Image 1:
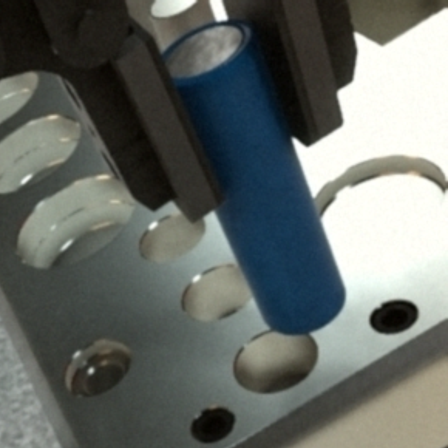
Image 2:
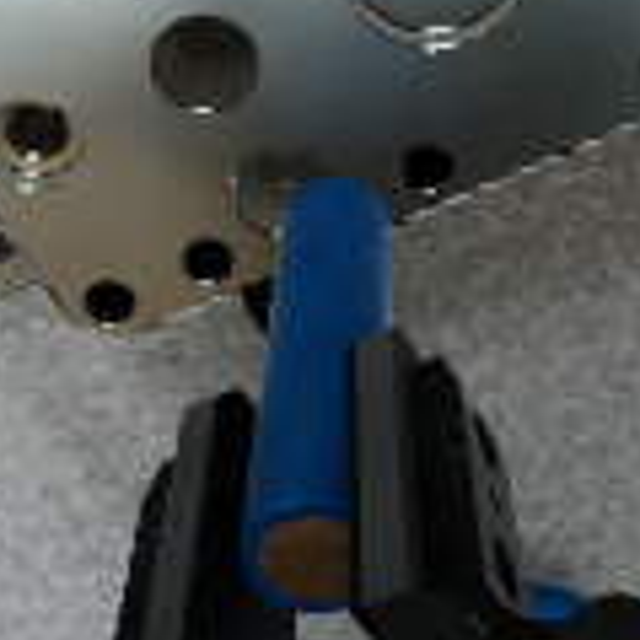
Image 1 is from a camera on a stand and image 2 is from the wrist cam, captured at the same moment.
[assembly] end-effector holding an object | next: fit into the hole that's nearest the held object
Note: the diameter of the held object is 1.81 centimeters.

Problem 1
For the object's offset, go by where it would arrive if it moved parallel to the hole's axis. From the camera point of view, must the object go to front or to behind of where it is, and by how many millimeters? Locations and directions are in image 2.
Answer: To behind, 3.7 mm
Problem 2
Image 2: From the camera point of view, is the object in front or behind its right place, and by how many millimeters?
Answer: In front, 3.7 mm
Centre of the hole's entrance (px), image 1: (275, 360)
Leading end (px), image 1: (304, 305)
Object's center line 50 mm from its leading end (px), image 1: (228, 116)
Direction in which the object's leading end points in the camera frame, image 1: [0.45, 0.61, 0.65]
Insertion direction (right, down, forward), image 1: [0.44, 0.61, 0.66]
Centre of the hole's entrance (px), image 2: (283, 192)
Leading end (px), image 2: (335, 219)
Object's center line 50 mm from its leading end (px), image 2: (321, 463)
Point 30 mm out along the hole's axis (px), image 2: (271, 309)
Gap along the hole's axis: 11.6 mm
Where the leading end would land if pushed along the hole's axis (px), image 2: (336, 178)
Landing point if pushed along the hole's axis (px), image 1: (317, 340)
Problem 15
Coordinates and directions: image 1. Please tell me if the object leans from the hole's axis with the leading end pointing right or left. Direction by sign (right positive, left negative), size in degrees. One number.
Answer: 0.7
